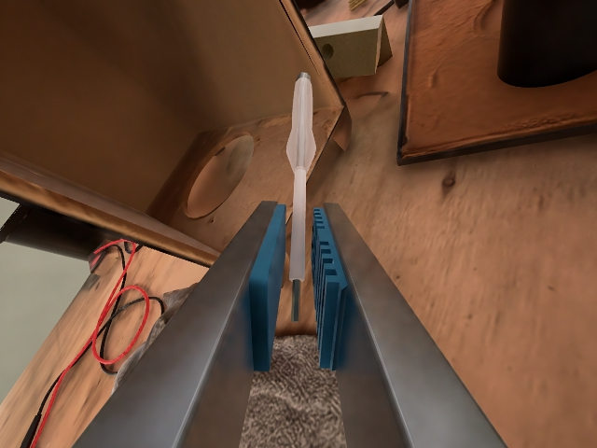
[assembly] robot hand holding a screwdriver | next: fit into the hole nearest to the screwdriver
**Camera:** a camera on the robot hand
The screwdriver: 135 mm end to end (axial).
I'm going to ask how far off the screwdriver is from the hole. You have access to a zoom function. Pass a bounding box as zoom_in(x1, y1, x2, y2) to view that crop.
zoom_in(240, 0, 380, 140)
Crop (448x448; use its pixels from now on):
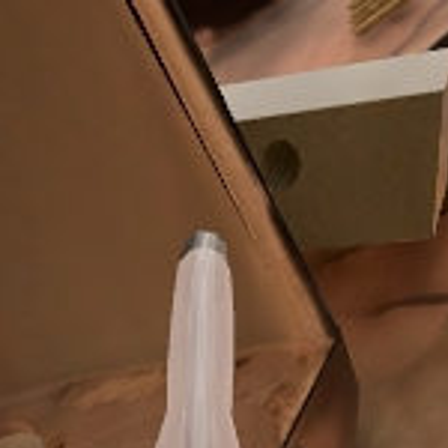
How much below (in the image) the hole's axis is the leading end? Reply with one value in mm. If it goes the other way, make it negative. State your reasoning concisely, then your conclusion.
Leading end at [204, 255], hole at [279, 166]
Gap along the axis ≈ 86.8 mm
Pushed straight in, it lands at [298, 124]
Its miss has a component of 43.3 px toward the top of the picture
Scale that way ≈ 4.72 px/mm
Offset = 43.3 / 4.72 = 9.2 mm
=> -9.2
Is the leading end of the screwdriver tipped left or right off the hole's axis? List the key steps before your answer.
Leading end at [204, 255]
50 mm back along its center line: [198, 423]
If it were straight, that would be at [109, 387]
The difference has a component of 85.2 px right
At about 6.41 px/mm, that's 85.2 / 6.41 = 13.3 mm
Its rear end leans asin(13.3 / 50) = 15° that way, so its leading end points left
=> Left
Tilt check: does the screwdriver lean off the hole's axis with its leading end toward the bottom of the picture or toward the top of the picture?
Up
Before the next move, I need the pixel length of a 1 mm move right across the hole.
3.6
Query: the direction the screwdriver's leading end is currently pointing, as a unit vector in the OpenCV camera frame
[0.03, -0.85, 0.53]
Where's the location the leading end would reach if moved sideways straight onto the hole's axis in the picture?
[184, 304]
